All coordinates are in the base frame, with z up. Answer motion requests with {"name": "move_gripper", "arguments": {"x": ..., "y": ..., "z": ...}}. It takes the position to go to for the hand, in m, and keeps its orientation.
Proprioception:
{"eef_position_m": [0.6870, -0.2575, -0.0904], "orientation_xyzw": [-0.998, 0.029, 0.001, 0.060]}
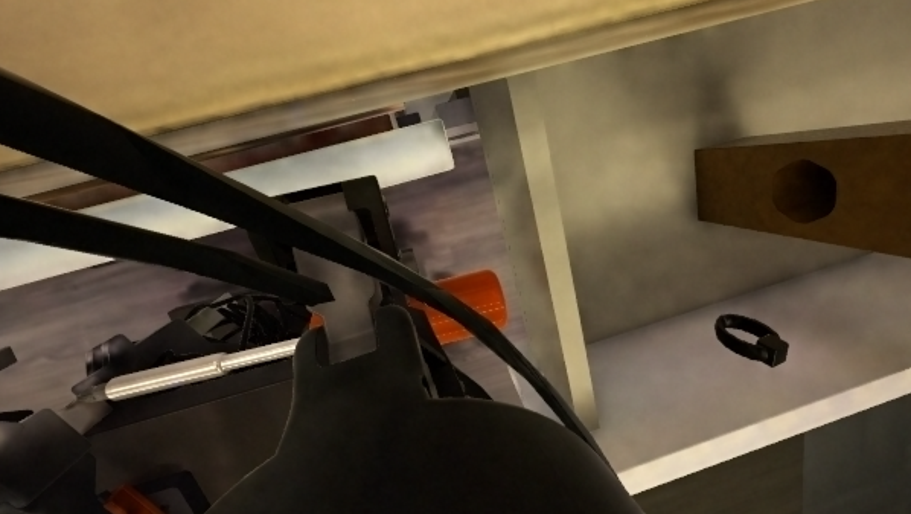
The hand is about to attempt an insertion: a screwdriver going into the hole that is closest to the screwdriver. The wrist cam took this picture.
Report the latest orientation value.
[-0.998, 0.029, 0.001, 0.060]
